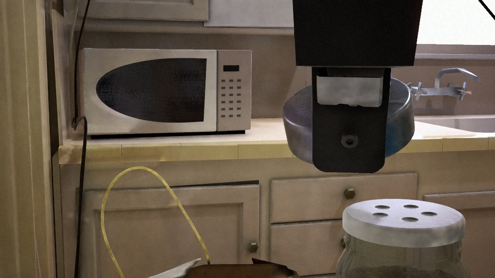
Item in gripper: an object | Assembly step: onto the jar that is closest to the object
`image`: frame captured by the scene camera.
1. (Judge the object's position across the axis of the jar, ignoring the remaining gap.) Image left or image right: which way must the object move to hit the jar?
Image right
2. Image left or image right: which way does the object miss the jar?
Image left
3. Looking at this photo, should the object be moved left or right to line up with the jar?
It should be moved right.
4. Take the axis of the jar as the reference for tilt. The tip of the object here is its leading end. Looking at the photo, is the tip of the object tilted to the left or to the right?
To the right.
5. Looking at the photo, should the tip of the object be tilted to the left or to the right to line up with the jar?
To the left.
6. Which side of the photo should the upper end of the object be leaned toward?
The right.
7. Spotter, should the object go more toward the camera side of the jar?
Yes
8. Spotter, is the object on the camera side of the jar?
No
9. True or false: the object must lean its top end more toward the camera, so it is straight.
False
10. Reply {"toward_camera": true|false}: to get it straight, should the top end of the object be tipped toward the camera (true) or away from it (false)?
{"toward_camera": false}
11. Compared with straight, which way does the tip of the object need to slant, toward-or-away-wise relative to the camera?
Toward the camera
